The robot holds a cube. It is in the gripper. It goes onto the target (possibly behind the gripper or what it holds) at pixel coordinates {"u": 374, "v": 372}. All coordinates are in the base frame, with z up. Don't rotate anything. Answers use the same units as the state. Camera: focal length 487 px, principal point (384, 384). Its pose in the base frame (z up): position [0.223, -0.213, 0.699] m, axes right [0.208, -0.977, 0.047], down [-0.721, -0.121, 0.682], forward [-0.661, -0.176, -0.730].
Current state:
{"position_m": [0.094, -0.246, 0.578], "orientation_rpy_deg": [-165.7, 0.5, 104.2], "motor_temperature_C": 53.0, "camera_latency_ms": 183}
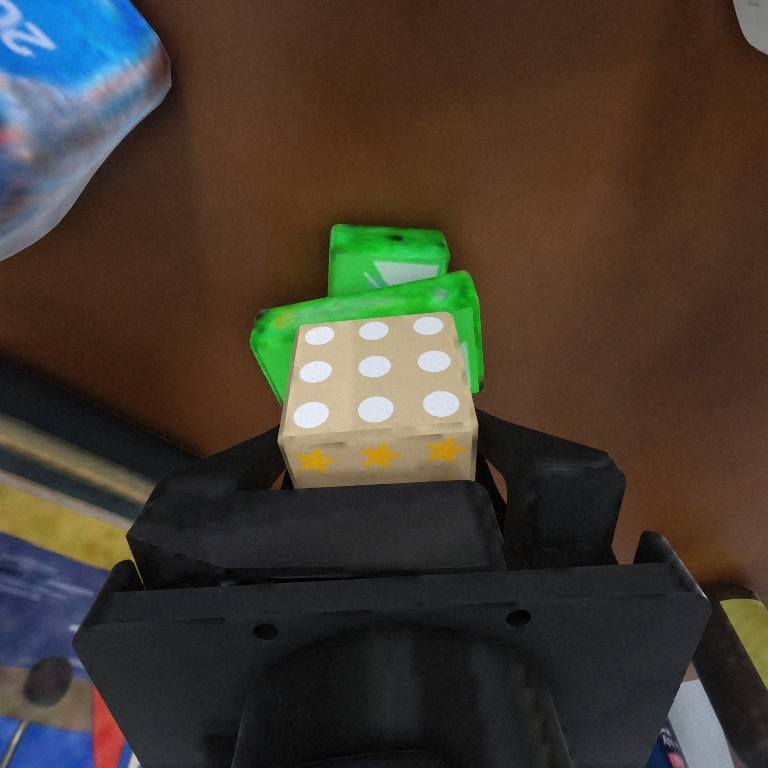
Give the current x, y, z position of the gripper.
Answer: [0.094, -0.246, 0.578]
